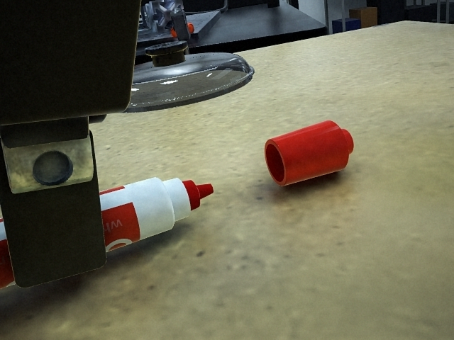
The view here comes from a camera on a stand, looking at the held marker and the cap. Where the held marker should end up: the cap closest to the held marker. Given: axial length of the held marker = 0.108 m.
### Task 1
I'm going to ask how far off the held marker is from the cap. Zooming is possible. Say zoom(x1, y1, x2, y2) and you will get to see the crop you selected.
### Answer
zoom(90, 70, 320, 300)
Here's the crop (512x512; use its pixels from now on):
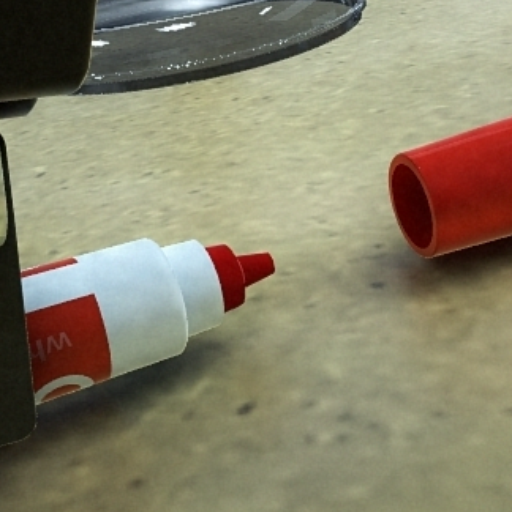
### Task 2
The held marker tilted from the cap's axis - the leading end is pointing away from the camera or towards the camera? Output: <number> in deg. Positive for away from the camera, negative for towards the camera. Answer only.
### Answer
+9.0
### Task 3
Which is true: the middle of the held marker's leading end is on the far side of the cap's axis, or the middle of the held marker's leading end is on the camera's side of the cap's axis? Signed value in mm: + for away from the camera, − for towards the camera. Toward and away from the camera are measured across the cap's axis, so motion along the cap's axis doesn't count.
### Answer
-2.5
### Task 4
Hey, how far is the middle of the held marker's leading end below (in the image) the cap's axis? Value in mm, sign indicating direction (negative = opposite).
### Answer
+1.9
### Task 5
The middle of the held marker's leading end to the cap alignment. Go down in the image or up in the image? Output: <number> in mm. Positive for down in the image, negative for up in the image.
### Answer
-1.9
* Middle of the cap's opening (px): (411, 206)
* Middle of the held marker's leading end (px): (269, 263)
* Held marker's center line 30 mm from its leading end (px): (62, 326)
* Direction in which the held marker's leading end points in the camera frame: [0.87, -0.26, 0.42]
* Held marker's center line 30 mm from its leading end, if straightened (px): (59, 327)
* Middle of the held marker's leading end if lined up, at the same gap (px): (261, 251)
